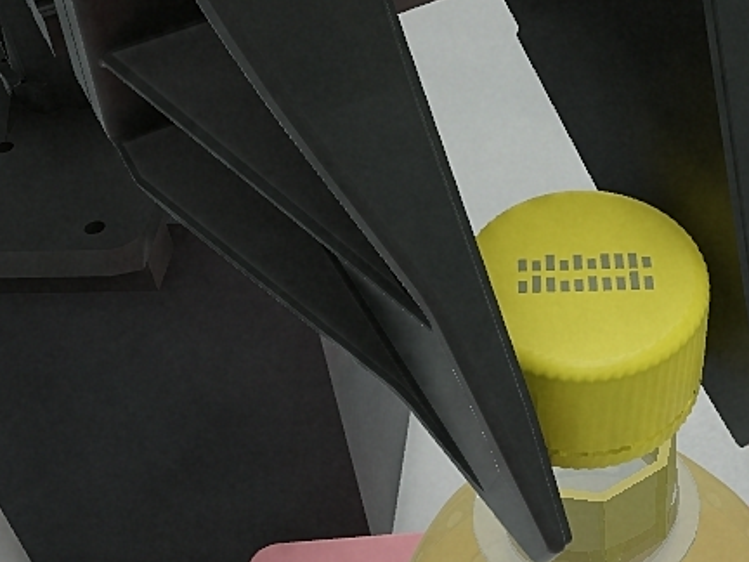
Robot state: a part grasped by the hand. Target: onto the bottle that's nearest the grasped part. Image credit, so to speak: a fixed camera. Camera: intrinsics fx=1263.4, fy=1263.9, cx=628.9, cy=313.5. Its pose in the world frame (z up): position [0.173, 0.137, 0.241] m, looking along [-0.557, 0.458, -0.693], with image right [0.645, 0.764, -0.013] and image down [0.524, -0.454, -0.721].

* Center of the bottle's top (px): [582, 426]
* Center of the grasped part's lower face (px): [582, 370]
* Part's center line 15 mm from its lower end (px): [583, 297]
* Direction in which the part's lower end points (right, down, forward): [-0.03, 0.64, 0.76]
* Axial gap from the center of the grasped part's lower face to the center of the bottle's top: 6.5 mm
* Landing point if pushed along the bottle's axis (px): [584, 403]
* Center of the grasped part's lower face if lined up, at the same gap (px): [580, 393]
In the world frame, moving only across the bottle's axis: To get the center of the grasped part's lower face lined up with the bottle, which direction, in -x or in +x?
+x
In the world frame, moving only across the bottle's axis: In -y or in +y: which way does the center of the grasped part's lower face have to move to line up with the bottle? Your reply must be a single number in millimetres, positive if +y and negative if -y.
-2.8
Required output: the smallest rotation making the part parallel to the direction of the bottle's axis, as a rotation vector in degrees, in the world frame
[-2, -6, 0]
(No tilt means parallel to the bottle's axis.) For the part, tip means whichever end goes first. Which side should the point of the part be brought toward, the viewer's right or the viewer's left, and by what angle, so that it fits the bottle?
The viewer's right, 2°
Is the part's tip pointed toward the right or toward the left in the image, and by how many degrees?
Toward the left, 2°
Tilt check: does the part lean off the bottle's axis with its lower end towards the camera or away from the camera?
Away
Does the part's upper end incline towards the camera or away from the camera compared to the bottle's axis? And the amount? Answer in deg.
Towards, 6 degrees
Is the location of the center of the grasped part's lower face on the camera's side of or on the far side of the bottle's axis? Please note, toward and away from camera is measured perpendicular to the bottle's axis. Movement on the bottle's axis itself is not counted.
Far side
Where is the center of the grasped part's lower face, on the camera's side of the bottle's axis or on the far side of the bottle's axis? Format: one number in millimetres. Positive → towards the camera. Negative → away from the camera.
-4.1
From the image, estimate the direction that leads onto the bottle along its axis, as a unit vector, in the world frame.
[0.00, 0.00, -1.00]
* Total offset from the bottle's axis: 4.1 mm
